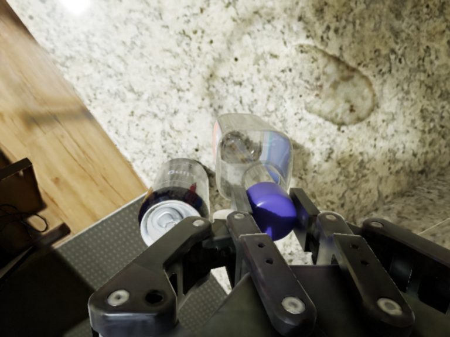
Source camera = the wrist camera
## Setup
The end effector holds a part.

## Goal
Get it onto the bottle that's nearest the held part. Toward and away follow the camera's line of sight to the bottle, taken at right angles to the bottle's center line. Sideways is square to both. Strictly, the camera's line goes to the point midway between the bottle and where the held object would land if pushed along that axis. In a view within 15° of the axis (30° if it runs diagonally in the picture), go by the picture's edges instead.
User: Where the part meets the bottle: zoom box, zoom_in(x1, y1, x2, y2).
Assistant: zoom_in(220, 140, 320, 240)
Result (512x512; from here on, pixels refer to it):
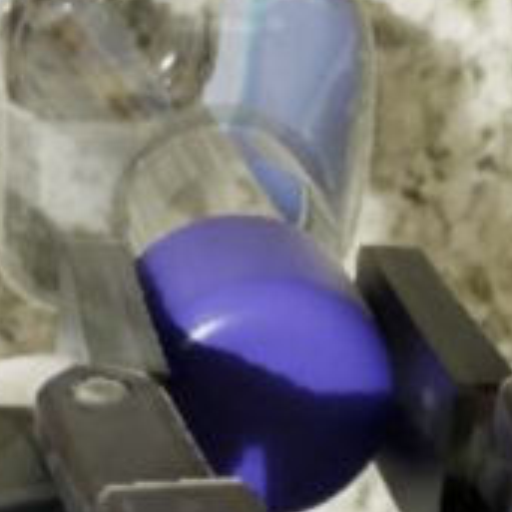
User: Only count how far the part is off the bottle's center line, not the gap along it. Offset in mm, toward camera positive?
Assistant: -2.7 mm
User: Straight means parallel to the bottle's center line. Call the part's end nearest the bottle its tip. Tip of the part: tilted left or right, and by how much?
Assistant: Right by 2°
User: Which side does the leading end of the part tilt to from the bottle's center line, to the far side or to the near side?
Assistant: near side
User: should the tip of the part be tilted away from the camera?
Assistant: yes
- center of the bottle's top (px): [243, 254]
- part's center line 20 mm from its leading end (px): [267, 420]
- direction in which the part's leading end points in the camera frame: [-0.07, -0.36, 0.93]
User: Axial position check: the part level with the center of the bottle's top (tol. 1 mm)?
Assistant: no
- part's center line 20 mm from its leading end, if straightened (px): [268, 410]
